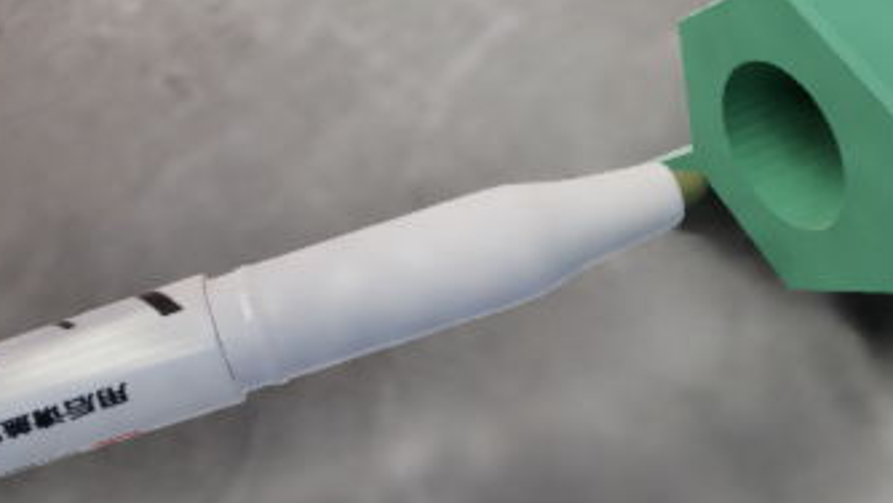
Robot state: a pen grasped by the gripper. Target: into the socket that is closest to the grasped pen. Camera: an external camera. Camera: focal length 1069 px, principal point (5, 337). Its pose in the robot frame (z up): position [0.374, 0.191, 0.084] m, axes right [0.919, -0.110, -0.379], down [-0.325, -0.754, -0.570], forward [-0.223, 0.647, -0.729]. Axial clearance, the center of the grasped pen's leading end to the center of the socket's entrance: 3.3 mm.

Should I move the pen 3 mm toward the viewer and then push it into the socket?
No. Swing the pen's tail end 4° toward the bottom of the picture and 6° toward the viewer, pivoting on its leading end. Then make that move, and push it straight in.
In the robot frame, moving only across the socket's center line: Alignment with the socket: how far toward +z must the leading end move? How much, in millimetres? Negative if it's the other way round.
2
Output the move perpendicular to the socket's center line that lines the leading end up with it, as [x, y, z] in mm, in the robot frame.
[0.1, -1.3, 2.3]
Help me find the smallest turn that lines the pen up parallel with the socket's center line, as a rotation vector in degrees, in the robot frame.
[0, 3, 7]
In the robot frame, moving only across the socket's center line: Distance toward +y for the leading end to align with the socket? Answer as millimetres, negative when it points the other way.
-1
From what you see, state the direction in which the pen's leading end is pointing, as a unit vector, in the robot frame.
[1.00, -0.05, 0.04]
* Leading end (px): (708, 180)
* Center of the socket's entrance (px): (779, 146)
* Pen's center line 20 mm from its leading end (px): (394, 281)
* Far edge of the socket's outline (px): (736, 163)
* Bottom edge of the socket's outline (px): (820, 229)
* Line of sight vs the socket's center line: 64°
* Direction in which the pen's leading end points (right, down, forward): [0.91, -0.31, -0.29]
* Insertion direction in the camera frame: [0.91, -0.38, -0.18]
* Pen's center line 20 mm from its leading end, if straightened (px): (405, 299)
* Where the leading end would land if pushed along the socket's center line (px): (761, 159)
